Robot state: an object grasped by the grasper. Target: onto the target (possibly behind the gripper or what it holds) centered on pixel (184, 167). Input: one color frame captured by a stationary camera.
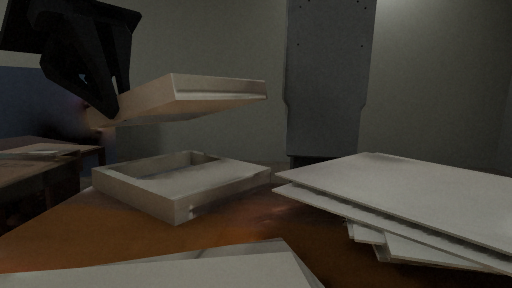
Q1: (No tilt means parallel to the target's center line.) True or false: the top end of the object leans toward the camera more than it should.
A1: False

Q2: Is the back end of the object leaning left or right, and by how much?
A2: Left, 10.2°
